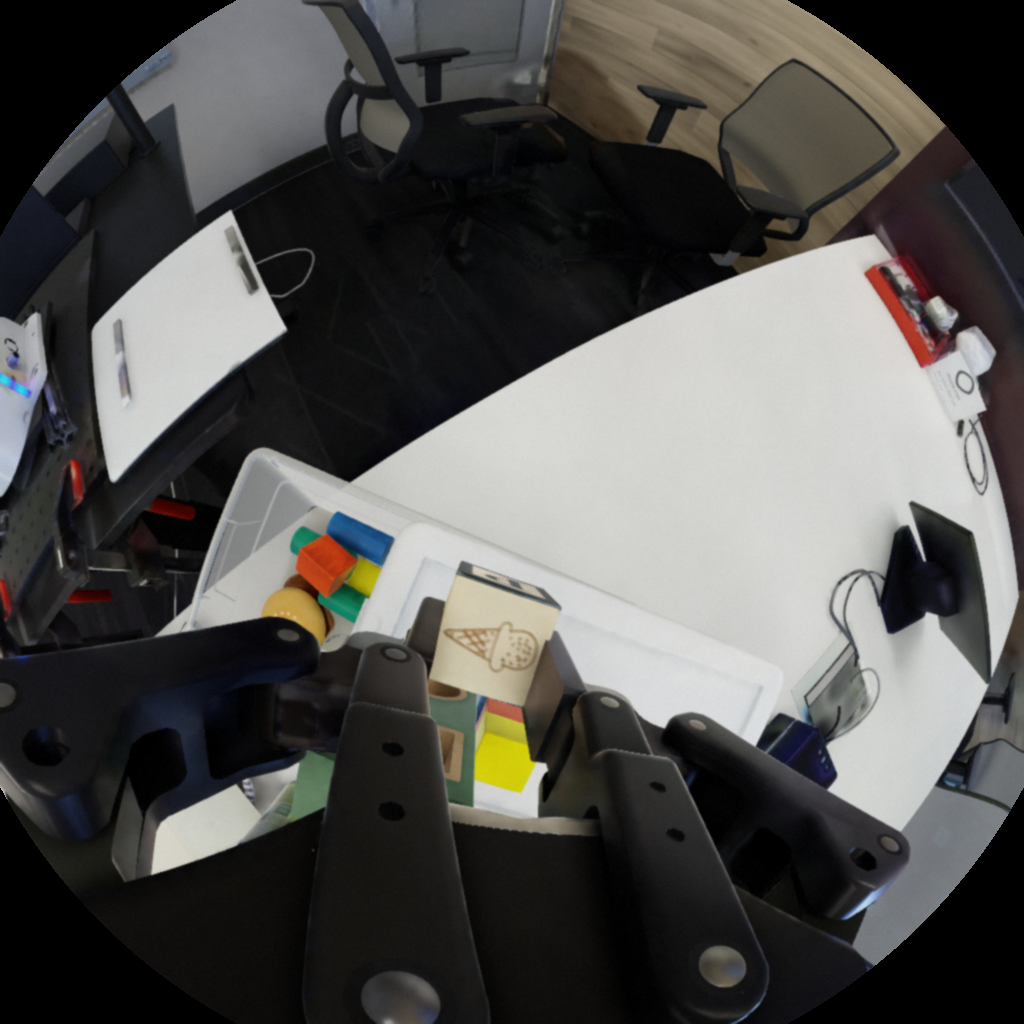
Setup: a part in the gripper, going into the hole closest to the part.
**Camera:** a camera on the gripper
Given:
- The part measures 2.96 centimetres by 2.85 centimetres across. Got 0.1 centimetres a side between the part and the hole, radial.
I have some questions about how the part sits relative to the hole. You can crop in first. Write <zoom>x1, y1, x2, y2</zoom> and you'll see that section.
<zoom>260, 470, 610, 820</zoom>
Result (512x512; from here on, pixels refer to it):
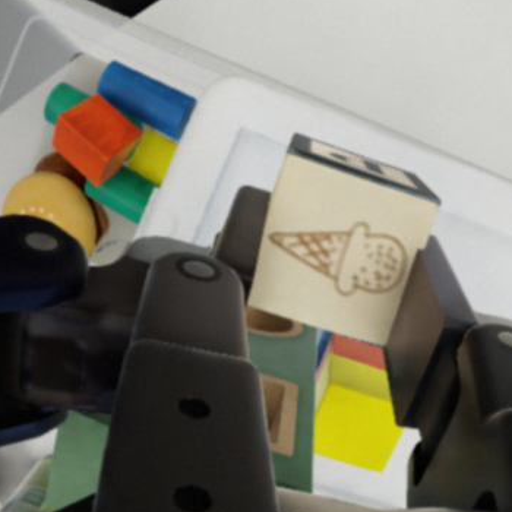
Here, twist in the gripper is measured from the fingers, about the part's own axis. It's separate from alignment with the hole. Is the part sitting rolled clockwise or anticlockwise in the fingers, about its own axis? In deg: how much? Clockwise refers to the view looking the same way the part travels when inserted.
2.1 degrees clockwise
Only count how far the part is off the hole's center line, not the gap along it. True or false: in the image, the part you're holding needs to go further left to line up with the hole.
True
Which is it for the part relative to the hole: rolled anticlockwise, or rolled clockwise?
anticlockwise
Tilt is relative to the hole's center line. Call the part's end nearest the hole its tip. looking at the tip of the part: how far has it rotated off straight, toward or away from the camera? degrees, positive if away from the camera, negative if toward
+5.9°
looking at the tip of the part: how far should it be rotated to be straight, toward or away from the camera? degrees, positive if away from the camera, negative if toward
-5.9°
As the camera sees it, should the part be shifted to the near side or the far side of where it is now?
the far side
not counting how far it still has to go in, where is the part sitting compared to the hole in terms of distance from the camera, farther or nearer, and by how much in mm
nearer, 2.1 mm
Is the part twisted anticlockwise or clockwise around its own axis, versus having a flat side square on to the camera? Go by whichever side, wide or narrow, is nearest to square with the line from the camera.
anticlockwise
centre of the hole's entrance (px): (213, 390)
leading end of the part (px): (311, 299)
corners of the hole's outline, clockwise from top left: (164, 344), (286, 386), (277, 444), (126, 391)
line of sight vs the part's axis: 69.0 degrees
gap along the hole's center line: 28.6 mm
